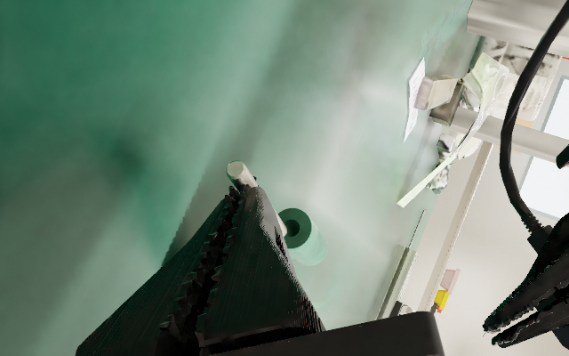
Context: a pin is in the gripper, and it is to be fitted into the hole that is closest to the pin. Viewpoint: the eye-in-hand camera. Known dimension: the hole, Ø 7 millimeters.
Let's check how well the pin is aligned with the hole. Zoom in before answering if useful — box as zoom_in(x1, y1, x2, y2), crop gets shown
zoom_in(230, 180, 330, 280)
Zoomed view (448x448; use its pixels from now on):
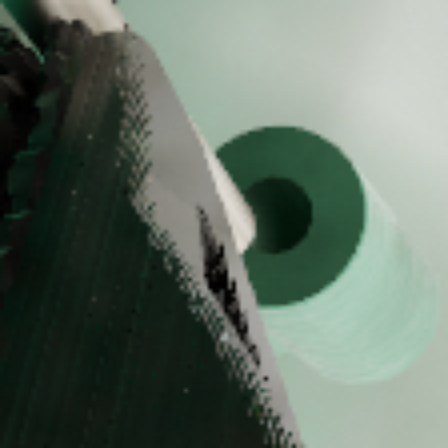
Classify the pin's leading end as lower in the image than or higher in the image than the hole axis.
lower
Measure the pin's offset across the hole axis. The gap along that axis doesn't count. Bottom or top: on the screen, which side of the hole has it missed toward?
bottom
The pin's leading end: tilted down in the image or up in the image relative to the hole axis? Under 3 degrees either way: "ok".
down
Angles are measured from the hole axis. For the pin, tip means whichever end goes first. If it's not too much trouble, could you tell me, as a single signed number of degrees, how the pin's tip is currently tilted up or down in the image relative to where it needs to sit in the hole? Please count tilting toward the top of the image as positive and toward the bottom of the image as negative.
-6.5°
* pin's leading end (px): [220, 230]
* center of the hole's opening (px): [273, 215]
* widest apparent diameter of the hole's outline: 80 px
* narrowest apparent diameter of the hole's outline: 75 px
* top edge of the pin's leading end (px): [221, 195]
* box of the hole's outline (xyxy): [235, 176, 312, 254]
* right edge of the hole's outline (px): [313, 213]
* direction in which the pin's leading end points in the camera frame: [0.22, 0.41, 0.88]
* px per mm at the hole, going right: 11.3
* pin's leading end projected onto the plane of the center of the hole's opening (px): [241, 249]
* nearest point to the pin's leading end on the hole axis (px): [253, 195]
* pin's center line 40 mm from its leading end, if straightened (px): [80, 103]
